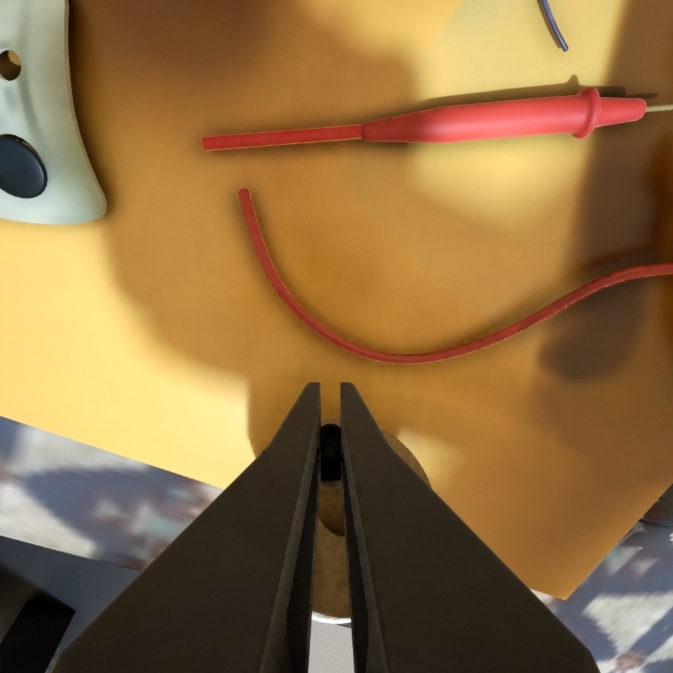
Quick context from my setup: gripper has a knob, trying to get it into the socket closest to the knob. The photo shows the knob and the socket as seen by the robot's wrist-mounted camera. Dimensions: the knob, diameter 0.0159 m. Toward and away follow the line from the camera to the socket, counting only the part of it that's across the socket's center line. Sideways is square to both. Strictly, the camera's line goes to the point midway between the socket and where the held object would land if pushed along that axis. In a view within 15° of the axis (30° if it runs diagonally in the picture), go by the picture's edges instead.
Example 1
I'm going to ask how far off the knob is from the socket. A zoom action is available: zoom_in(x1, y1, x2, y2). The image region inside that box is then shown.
zoom_in(230, 400, 450, 620)
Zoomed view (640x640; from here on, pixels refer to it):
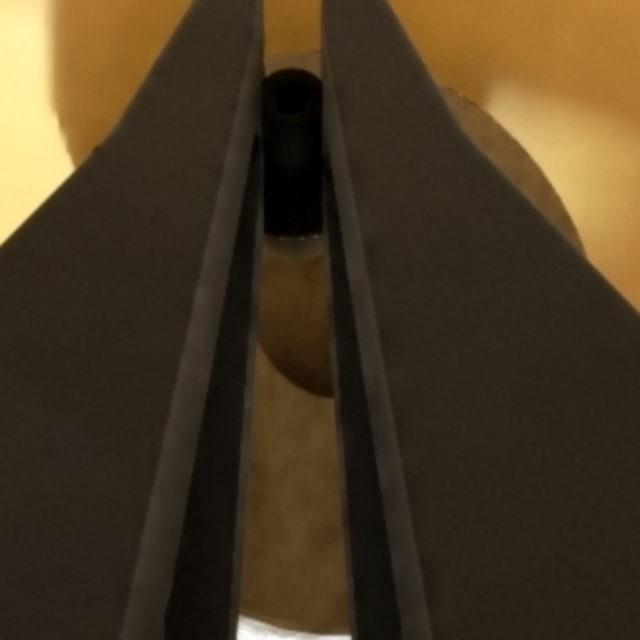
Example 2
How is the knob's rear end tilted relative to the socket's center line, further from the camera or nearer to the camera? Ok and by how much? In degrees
2° further
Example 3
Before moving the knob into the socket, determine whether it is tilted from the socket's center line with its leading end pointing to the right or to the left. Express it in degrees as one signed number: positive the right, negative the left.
12
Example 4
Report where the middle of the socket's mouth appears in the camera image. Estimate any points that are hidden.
(337, 302)
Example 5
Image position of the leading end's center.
(295, 212)
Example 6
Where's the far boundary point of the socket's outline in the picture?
(376, 225)
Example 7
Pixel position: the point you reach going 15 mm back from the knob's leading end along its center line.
(292, 133)
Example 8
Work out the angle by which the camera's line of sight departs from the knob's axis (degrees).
26
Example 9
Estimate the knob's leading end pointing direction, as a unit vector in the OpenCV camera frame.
[0.01, 0.70, 0.72]
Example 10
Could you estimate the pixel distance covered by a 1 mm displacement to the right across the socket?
9.1
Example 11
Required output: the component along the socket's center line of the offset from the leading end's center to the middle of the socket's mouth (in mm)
23
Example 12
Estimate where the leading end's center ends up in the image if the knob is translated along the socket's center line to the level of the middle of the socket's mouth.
(264, 281)
